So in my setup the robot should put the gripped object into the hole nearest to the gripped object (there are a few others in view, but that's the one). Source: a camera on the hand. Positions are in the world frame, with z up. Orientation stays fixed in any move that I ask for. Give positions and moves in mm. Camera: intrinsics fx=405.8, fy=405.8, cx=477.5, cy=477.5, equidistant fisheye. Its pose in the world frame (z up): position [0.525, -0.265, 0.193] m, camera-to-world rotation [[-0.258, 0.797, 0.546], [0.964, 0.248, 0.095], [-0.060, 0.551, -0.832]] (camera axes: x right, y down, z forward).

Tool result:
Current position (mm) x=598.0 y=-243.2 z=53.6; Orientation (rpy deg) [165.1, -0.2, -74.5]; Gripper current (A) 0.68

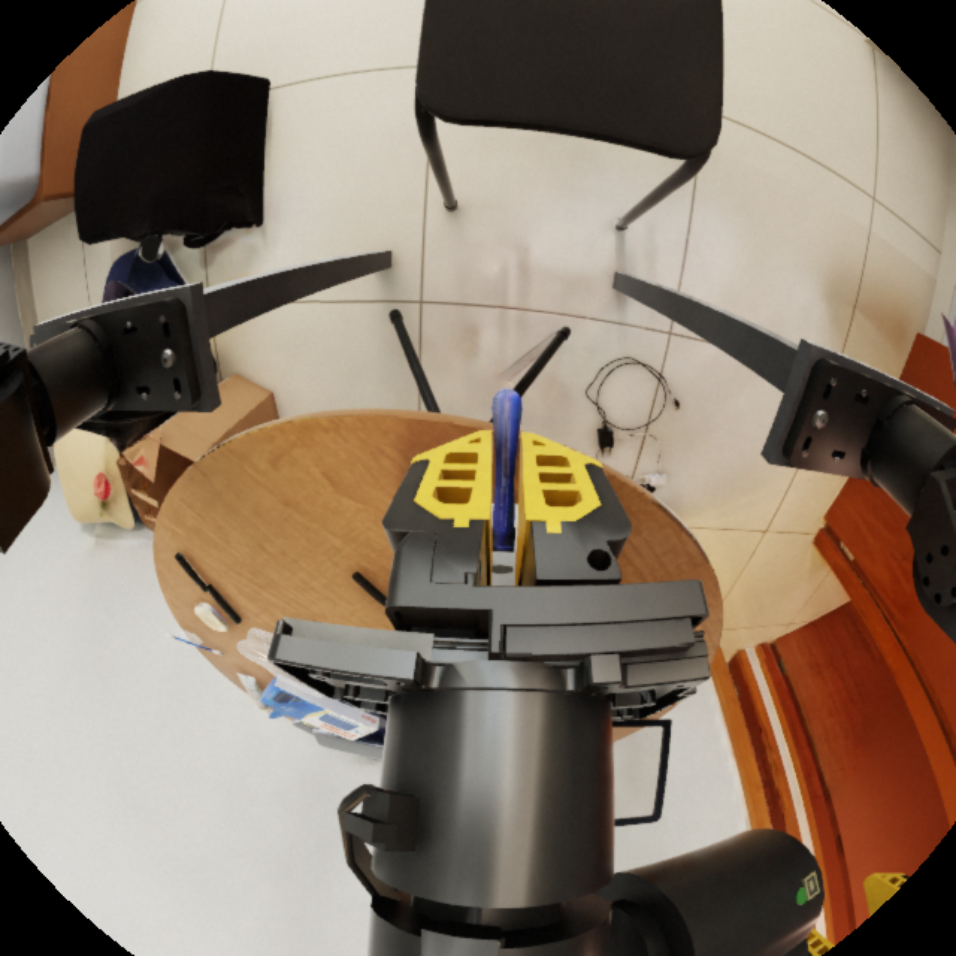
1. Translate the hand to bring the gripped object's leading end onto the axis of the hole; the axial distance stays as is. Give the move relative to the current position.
x=0.1 y=-0.5 z=0.1
